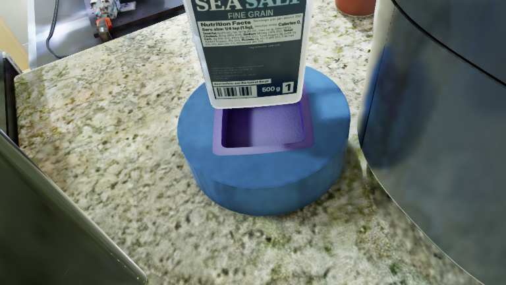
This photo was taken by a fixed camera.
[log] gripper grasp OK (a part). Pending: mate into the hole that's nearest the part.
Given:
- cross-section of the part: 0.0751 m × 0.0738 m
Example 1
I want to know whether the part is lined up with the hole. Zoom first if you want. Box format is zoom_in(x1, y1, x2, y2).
zoom_in(140, 0, 360, 220)
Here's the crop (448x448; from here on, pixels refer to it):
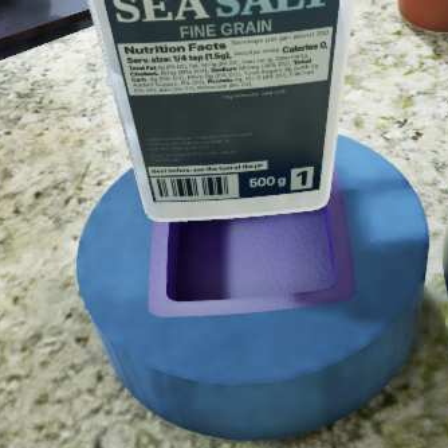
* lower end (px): (232,147)
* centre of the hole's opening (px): (248,233)
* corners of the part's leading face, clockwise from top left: (147,88), (308,75), (327,212), (148,226)
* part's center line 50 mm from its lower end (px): (226,57)
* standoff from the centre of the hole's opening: 46.6 mm
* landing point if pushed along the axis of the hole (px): (244,225)
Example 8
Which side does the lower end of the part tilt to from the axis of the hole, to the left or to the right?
left
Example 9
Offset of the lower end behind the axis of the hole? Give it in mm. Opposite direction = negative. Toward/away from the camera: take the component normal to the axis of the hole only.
5.2
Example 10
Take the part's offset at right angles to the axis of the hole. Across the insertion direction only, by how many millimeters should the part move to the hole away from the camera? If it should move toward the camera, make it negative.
-5.2 mm
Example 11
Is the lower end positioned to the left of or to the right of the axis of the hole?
left
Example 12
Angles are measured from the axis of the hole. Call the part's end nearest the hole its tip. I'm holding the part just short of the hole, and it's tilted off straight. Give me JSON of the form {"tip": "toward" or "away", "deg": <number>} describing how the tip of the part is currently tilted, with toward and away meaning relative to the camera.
{"tip": "away", "deg": 13}
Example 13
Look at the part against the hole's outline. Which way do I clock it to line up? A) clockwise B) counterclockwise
A
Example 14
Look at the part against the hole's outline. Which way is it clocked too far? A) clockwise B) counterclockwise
B
